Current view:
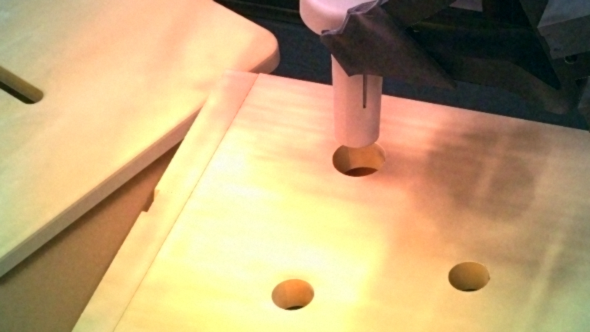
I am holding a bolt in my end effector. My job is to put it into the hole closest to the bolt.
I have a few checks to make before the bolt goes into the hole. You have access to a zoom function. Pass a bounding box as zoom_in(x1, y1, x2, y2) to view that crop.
zoom_in(270, 40, 420, 190)
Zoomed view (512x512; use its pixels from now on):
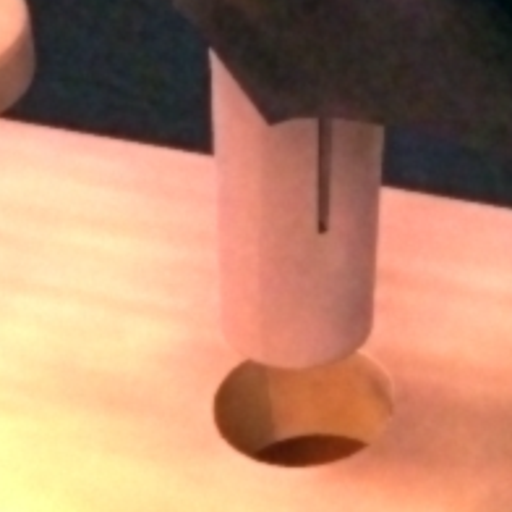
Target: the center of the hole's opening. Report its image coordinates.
(303, 403)
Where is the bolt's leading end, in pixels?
(296, 323)
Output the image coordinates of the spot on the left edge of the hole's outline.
(212, 413)
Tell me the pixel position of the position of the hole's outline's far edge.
(297, 341)
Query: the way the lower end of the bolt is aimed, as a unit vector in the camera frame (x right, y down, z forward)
[0.01, 0.78, 0.63]
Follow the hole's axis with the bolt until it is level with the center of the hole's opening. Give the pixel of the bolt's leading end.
(304, 408)
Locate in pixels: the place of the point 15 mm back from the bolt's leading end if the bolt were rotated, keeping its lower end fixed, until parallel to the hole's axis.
(282, 197)
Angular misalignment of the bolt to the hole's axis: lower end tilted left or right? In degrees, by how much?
5° left
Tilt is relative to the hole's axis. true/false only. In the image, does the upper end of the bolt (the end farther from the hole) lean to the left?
false
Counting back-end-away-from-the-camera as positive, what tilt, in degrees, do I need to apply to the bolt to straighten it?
-4 degrees
